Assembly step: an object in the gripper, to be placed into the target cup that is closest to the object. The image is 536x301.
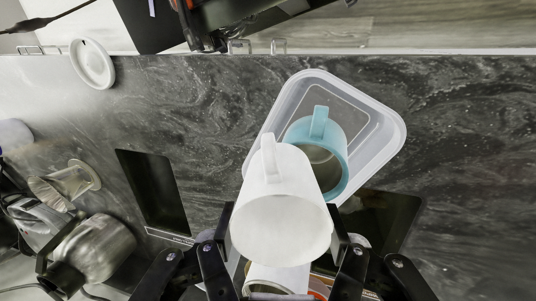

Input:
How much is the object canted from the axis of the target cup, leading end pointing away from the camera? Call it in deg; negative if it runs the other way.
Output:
5

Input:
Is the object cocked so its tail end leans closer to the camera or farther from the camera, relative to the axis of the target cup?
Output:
closer

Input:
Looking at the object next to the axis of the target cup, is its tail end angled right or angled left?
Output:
right

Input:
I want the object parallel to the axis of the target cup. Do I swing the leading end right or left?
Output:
right
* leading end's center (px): (279, 170)
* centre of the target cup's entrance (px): (308, 175)
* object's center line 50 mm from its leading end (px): (280, 202)
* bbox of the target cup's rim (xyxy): [274, 144, 345, 202]
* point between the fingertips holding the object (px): (280, 204)
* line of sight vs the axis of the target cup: 35°
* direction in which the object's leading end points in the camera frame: [0.04, -0.45, 0.89]
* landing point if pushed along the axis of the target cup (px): (281, 165)
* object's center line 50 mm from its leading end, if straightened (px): (265, 202)
